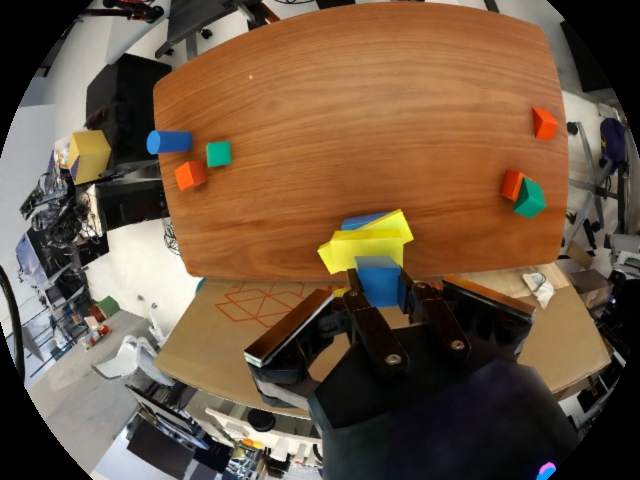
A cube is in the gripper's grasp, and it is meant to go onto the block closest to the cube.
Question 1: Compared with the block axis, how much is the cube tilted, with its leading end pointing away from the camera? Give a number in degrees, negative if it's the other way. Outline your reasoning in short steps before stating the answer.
Leading end at (371, 273)
20 mm back along its center line: (376, 283)
If it were straight, that would be at (371, 286)
The difference has a component of 2.6 px nearer to the camera
At about 1.2 px/mm, that's 2.6 / 1.2 = 2.2 mm
Its tail end leans asin(2.2 / 20) = 6° that way, so its leading end points further from the camera
Final answer: 6

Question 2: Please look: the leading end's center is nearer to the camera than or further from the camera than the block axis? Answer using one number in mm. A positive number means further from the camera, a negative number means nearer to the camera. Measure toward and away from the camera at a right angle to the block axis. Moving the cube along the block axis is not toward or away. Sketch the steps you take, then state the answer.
Leading end at (371, 273), block at (367, 256)
Gap along the axis ≈ 11.6 mm
Pushed straight on, it lands at (371, 266)
Its miss has a component of 10.5 px further from the camera
Scale that way ≈ 1.09 px/mm
Offset = 10.5 / 1.09 = 9.6 mm
Final answer: 9.6

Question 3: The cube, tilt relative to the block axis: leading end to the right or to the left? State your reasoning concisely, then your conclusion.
Leading end at (371, 273)
20 mm back along its center line: (376, 283)
If it were straight, that would be at (371, 286)
The difference has a component of 5.2 px to the right
At about 1.39 px/mm, that's 5.2 / 1.39 = 3.7 mm
Its tail end leans asin(3.7 / 20) = 11° that way, so its leading end points to the left
Final answer: left

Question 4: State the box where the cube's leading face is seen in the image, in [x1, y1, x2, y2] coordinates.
[353, 254, 390, 290]

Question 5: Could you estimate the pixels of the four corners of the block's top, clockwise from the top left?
(329, 240), (403, 238), (402, 270), (332, 271)

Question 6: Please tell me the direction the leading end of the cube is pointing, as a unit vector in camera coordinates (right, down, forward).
[0.03, -0.24, 0.97]
